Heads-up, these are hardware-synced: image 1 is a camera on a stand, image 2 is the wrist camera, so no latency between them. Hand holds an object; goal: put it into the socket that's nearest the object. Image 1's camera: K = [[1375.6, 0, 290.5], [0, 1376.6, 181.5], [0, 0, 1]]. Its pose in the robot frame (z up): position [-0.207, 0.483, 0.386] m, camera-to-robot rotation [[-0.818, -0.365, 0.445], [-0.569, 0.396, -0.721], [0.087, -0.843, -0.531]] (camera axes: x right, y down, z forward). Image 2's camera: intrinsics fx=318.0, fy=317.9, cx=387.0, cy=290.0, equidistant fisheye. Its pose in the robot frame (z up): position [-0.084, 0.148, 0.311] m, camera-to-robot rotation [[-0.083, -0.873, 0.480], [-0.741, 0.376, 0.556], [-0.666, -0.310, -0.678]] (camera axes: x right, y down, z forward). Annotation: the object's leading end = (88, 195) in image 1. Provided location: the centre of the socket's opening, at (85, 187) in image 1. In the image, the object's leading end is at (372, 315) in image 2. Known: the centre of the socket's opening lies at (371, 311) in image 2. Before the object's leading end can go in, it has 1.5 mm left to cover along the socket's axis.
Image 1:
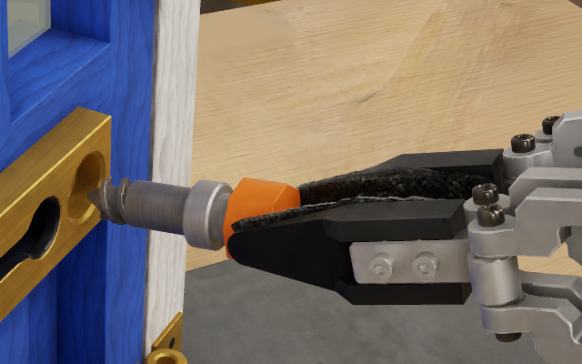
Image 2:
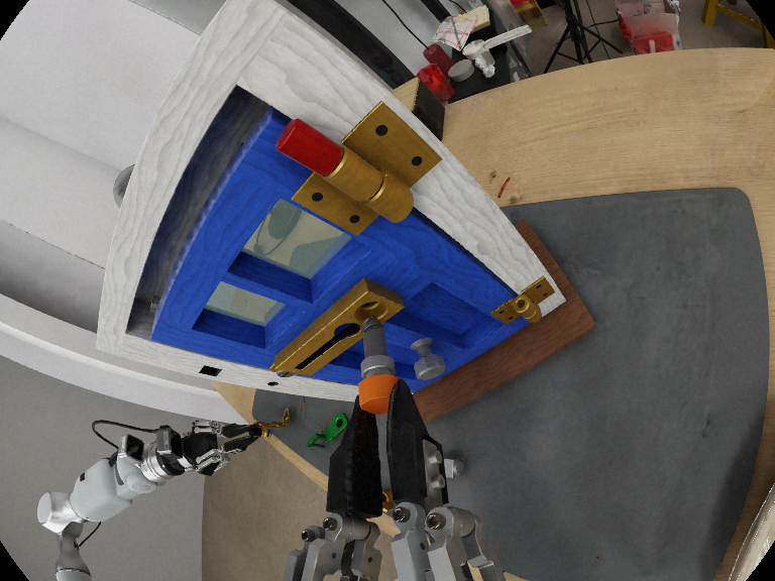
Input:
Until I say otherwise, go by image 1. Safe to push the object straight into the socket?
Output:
Not yet. Swing the object's back end 7° toward the bottom of the picture and 7° away from the viewer, pivoting on its leading end. Then slide it straight in.
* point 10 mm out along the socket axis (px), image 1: (120, 197)
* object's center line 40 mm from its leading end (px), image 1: (229, 218)
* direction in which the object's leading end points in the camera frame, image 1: [-0.92, -0.13, 0.38]
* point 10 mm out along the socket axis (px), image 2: (375, 326)
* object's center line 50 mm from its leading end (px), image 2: (381, 396)
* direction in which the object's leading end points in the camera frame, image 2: [-0.12, -0.72, 0.69]
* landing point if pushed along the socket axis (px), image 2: (371, 313)
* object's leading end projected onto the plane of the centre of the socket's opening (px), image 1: (83, 194)

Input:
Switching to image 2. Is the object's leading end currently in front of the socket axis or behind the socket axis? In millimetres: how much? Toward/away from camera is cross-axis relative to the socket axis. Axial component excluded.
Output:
behind, 1.9 mm
